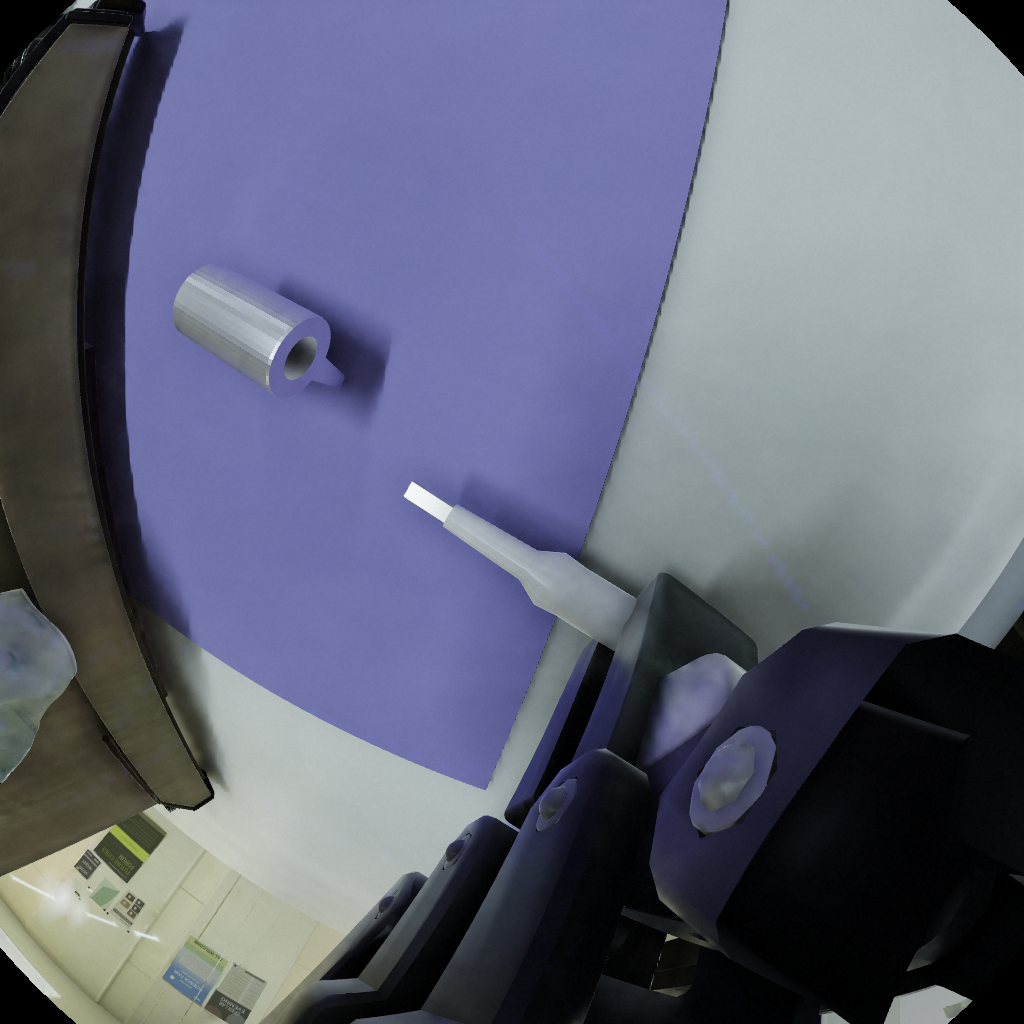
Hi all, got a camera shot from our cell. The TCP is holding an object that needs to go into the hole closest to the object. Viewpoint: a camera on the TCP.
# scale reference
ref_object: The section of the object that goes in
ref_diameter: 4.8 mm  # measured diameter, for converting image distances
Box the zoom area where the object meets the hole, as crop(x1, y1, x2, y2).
crop(100, 270, 560, 730)
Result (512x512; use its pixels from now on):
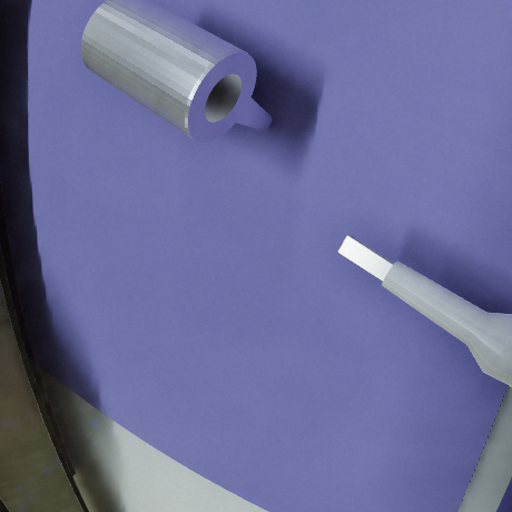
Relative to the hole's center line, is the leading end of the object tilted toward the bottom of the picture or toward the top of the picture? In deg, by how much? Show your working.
Leading end at [343, 242]
20 mm back along its center line: [465, 321]
If it were straight, that would be at [465, 320]
The difference has a component of 1.0 px toward the bottom of the picture
At about 7.34 px/mm, that's 1.0 / 7.34 = 0.1 mm
Its tail end leans asin(0.1 / 20) = 0° that way
Answer: 0°
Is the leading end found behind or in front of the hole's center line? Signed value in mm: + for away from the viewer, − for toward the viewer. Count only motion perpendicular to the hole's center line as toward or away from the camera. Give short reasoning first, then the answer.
Leading end at [343, 242], hole at [223, 98]
Gap along the axis ≈ 25.2 mm
Pushed straight in, it lands at [210, 156]
Its miss has a component of 19.6 px away from the viewer
Scale that way ≈ 3.42 px/mm
Offset = 19.6 / 3.42 = 5.7 mm
Answer: 5.7
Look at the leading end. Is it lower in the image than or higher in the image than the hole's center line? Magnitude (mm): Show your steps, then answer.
Leading end at [343, 242], hole at [223, 98]
Gap along the axis ≈ 25.2 mm
Pushed straight in, it lands at [210, 156]
Its miss has a component of 56.2 px toward the bottom of the picture
Scale that way ≈ 6.87 px/mm
Offset = 56.2 / 6.87 = 8.2 mm
Answer: 8.2 mm lower
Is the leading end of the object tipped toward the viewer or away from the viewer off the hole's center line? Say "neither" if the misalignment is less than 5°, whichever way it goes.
neither
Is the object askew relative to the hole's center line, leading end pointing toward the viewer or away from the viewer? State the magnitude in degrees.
1° away
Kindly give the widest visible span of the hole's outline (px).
54
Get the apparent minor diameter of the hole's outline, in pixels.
28
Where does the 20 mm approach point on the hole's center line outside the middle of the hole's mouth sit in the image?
[334, 165]
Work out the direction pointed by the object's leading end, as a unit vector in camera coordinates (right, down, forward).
[-0.84, -0.53, 0.02]
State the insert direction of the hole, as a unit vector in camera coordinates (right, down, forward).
[-0.85, -0.53, 0.01]
